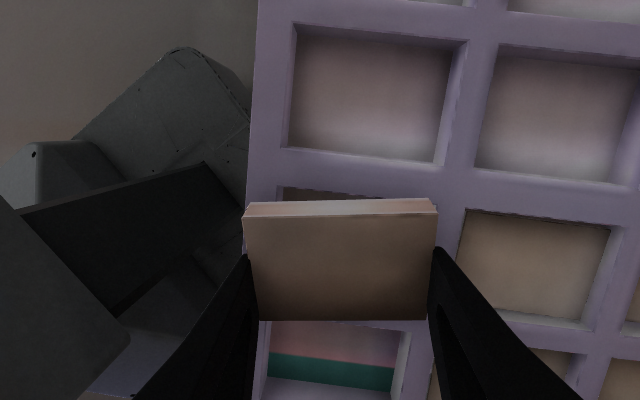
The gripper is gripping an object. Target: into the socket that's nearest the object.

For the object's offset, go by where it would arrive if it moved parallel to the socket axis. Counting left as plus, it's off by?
3.5 mm
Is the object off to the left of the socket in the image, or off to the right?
It's off to the left.
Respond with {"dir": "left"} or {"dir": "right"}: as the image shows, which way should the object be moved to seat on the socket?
{"dir": "right"}
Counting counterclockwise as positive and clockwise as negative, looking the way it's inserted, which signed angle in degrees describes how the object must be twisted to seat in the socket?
-9°
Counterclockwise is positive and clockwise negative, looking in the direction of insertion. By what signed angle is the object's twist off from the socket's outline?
+9°
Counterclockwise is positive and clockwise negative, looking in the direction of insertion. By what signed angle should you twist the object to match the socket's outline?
-9°
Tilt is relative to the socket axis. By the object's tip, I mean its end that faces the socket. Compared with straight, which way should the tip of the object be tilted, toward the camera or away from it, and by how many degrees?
Away from the camera, 13°
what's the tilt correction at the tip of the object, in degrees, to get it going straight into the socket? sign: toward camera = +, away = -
-13°
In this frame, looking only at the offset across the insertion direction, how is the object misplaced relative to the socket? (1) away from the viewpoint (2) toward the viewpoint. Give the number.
2
